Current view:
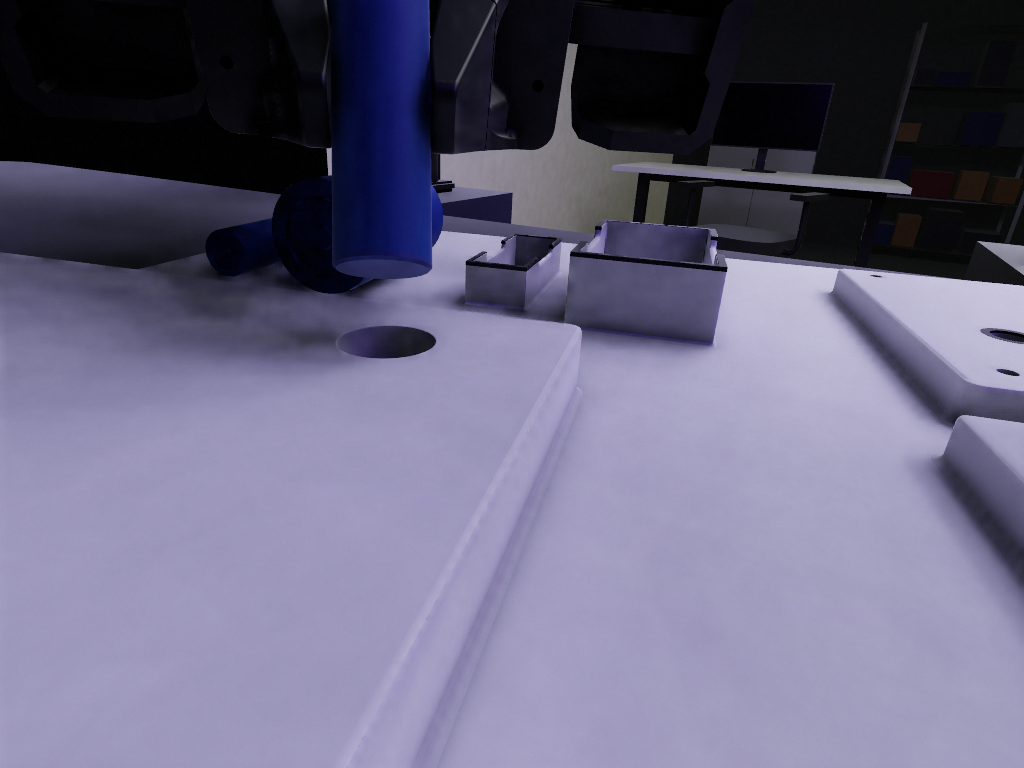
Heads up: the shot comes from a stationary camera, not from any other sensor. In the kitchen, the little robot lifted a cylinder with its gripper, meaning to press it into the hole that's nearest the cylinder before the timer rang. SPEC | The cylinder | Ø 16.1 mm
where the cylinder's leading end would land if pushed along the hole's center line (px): (385, 340)

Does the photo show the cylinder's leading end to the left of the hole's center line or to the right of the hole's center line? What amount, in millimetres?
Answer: 0 mm

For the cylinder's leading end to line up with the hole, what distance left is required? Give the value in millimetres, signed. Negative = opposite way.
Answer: 0
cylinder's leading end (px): (383, 269)
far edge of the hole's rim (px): (386, 325)
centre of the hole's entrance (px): (386, 340)
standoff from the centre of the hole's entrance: 12 mm
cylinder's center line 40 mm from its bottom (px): (380, 31)

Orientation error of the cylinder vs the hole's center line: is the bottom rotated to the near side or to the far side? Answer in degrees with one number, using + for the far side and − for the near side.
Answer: -25

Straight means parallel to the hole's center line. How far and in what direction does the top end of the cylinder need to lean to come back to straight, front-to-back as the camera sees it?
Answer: 25° toward the camera

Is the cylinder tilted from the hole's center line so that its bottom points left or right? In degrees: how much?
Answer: left, 1°
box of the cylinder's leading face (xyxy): [332, 258, 432, 279]
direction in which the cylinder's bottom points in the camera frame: [0.01, 1.00, -0.02]
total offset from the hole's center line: 0 mm
